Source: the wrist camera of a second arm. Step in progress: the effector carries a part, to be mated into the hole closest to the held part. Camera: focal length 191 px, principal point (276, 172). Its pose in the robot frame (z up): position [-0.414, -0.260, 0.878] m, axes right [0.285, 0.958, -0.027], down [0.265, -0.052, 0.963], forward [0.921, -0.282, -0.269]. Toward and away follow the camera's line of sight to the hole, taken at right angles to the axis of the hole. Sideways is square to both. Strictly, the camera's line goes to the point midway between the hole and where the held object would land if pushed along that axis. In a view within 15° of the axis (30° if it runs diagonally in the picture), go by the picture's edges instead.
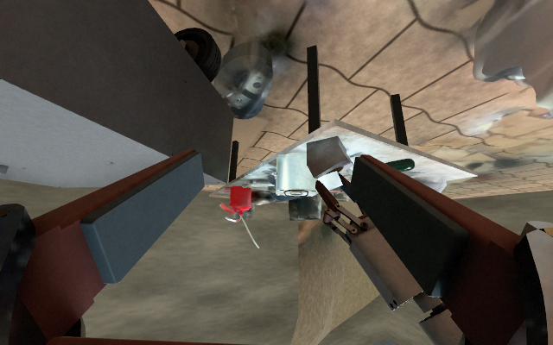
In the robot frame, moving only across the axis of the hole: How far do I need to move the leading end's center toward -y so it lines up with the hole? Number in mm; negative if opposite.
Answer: -12.9
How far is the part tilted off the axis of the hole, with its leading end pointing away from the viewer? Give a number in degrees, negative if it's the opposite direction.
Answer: -9
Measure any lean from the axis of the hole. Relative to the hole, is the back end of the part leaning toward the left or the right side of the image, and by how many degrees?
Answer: Toward the left side, 7 degrees
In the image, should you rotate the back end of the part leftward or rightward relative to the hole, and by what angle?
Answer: Rightward, 7°
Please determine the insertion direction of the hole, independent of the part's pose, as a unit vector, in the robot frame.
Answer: [0.00, -0.43, -0.90]
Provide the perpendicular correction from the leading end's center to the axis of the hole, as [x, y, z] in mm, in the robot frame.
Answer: [21.8, 12.9, -6.1]
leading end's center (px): (327, 175)
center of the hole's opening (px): (333, 172)
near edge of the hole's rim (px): (331, 170)
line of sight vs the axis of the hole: 76°
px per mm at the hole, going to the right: 0.5
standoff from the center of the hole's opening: 4.2 mm
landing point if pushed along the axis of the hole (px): (326, 173)
